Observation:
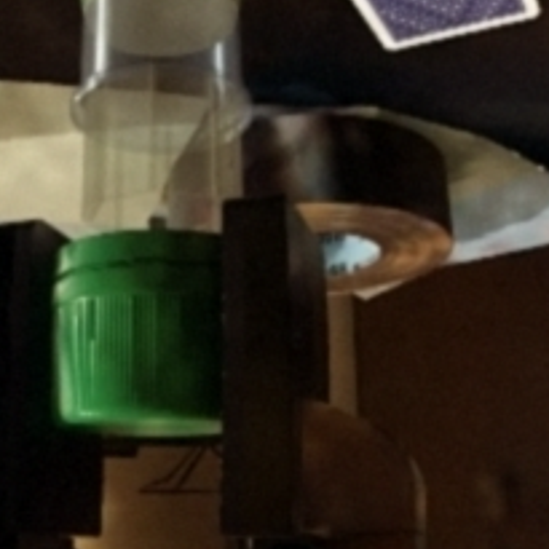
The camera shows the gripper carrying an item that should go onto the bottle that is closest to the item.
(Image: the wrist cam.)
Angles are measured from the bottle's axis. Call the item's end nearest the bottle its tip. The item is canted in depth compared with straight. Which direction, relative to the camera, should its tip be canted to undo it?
Away from the camera
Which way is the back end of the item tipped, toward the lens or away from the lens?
Away from the lens
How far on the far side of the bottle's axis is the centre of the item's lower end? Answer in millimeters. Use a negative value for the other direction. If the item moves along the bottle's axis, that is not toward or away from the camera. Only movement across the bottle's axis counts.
-3.0
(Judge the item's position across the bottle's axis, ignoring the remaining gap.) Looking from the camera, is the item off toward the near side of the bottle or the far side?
Near side
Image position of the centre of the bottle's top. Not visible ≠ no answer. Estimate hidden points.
[161, 218]
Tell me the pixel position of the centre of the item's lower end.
[157, 256]
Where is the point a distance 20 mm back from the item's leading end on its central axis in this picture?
[158, 420]
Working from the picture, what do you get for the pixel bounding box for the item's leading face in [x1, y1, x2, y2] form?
[55, 227, 259, 280]
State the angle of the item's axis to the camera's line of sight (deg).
75°
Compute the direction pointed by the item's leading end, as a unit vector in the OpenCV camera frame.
[0.01, -0.97, 0.24]
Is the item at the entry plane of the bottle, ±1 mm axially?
no
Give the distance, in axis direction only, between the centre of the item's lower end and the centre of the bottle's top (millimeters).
6.1 mm
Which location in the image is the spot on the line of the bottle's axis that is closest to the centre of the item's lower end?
[161, 264]
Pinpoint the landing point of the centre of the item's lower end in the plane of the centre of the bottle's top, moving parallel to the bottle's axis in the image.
[157, 210]
